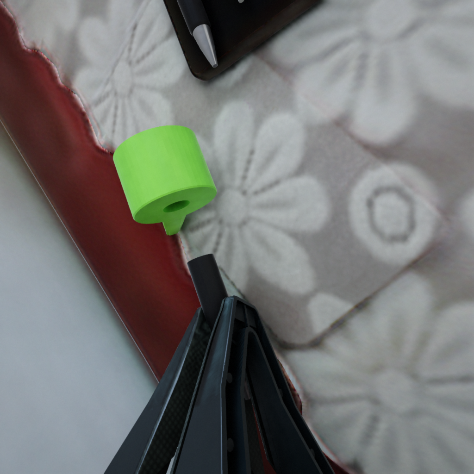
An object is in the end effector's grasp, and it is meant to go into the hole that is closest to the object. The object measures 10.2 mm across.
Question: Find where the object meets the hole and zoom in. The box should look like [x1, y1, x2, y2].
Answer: [60, 140, 290, 370]
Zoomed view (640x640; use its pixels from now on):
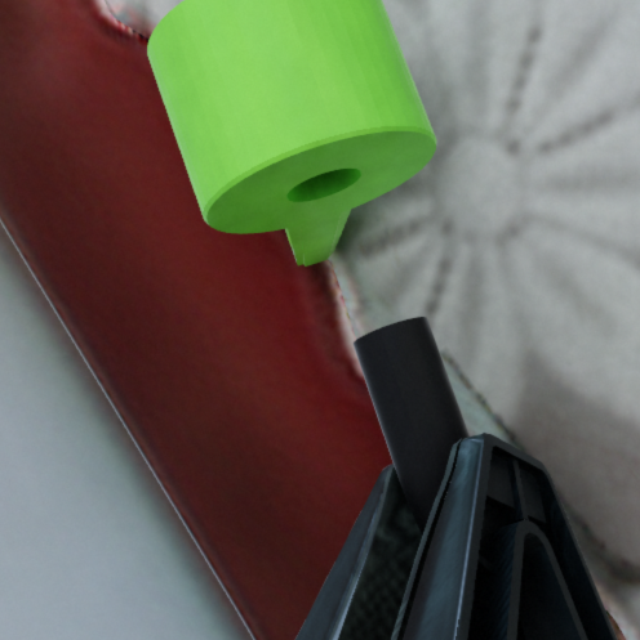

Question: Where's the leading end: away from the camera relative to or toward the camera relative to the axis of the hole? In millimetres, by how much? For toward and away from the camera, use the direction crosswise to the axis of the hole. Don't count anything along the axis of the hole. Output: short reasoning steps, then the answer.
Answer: Leading end at (390, 331), hole at (324, 185)
Gap along the axis ≈ 24.2 mm
Pushed straight in, it lands at (328, 163)
Its miss has a component of 19.5 px toward the camera
Scale that way ≈ 2.18 px/mm
Offset = 19.5 / 2.18 = 8.9 mm
Final answer: toward, 8.9 mm

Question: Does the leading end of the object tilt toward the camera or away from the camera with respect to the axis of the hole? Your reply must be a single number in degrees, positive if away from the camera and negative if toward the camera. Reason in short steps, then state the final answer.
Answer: If it were straight, the object would be seen about 82° from end-on
It's seen about 81° from end-on
Its back end leans 82 - 81 = 1° toward the camera, so its leading end points away from the camera
Final answer: 1

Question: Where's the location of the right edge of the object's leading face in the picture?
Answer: (427, 318)

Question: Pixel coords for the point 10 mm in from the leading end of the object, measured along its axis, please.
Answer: (415, 403)

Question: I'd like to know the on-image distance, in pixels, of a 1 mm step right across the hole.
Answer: 7.1
